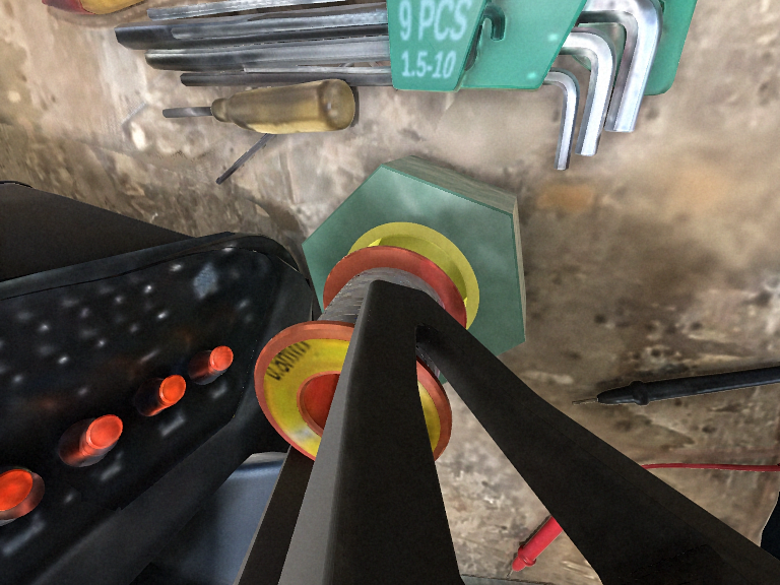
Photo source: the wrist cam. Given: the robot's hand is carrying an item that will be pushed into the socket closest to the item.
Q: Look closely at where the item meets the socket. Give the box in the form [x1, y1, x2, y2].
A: [270, 140, 550, 420]
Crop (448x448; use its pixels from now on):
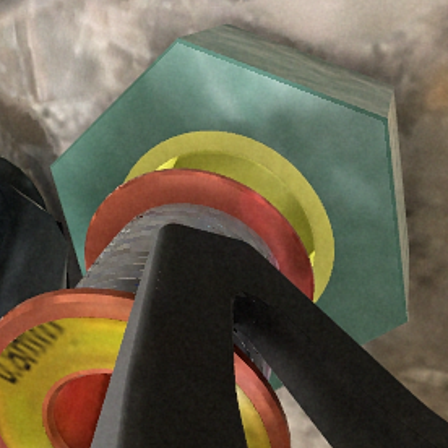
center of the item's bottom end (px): (196, 272)
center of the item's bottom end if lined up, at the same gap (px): (175, 301)
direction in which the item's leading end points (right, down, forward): [0.25, -0.49, 0.83]
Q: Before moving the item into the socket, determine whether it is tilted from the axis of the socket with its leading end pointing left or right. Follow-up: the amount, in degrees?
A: 4.0° left
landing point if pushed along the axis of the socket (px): (237, 215)
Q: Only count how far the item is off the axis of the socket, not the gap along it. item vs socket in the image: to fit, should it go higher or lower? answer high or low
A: low
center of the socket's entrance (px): (219, 240)
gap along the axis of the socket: 32.4 mm
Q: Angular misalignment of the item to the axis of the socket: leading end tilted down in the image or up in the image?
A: up
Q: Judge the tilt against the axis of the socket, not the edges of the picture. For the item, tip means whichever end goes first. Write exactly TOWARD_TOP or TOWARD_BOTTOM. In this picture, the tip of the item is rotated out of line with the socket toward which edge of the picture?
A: TOWARD_TOP
